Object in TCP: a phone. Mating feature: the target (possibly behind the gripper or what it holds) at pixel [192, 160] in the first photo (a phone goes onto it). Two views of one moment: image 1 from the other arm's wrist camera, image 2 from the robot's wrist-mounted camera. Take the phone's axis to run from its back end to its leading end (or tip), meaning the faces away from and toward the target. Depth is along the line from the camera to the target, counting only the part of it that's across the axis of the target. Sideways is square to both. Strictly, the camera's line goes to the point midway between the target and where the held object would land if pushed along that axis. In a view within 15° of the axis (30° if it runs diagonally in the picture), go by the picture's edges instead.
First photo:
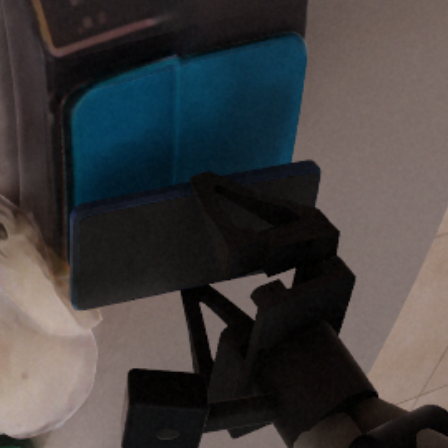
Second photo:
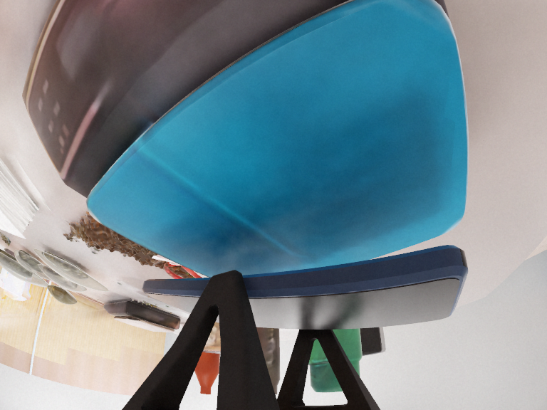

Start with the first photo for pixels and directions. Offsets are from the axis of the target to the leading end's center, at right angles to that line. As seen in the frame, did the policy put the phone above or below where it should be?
Below
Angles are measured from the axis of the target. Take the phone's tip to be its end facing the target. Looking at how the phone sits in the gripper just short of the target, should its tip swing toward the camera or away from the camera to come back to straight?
Its tip should swing 7° toward the camera.
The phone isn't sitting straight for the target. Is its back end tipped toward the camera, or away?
Toward
